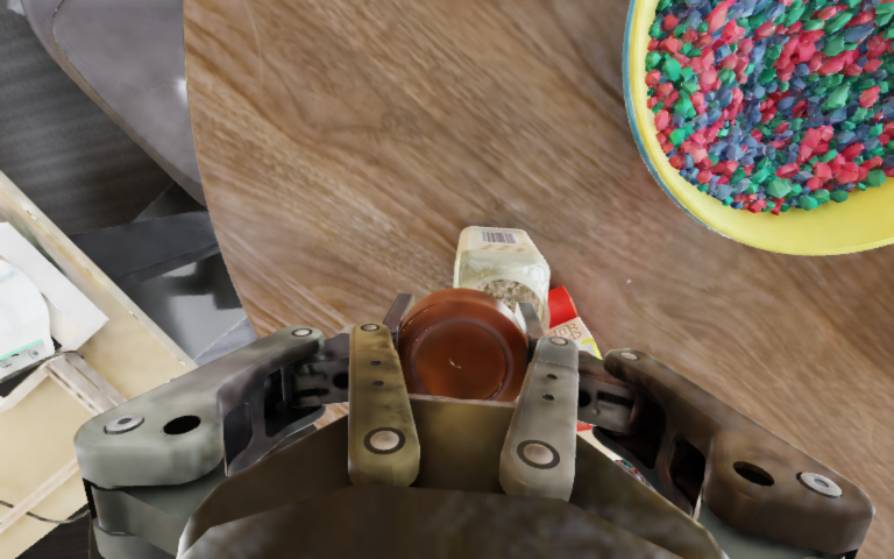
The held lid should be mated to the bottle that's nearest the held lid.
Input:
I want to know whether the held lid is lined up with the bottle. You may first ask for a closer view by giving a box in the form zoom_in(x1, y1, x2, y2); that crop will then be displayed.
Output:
zoom_in(340, 220, 590, 470)
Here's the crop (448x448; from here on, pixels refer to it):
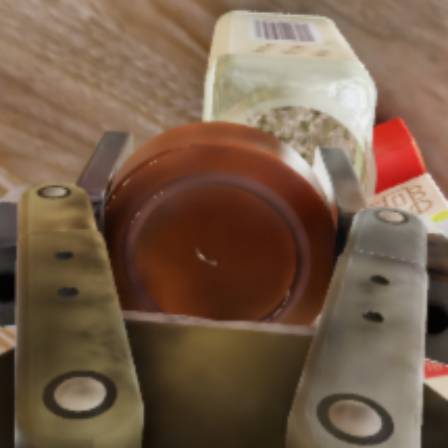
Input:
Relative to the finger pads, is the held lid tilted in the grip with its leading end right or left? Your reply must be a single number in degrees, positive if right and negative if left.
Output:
0
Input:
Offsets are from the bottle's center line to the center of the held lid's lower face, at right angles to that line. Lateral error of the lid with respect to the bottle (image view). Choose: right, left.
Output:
Left
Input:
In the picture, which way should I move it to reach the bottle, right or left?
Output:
right
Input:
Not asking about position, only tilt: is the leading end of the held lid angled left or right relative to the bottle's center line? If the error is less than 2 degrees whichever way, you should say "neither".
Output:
neither
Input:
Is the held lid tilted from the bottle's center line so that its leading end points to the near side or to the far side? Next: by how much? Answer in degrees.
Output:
1 degree to the near side
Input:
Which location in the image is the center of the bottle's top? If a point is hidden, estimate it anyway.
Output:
(290, 179)
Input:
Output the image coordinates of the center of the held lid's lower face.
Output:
(216, 229)
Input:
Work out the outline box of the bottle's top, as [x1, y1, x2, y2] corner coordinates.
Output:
[205, 98, 376, 255]
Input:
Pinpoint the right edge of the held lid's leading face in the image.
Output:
(333, 224)
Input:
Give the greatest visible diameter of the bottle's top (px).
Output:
171
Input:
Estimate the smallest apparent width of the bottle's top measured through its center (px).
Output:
157
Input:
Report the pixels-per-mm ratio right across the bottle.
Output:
4.4
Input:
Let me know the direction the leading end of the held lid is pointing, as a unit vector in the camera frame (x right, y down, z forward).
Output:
[0.05, -0.29, 0.95]
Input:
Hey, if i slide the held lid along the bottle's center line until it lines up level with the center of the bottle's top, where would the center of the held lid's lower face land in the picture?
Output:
(220, 181)
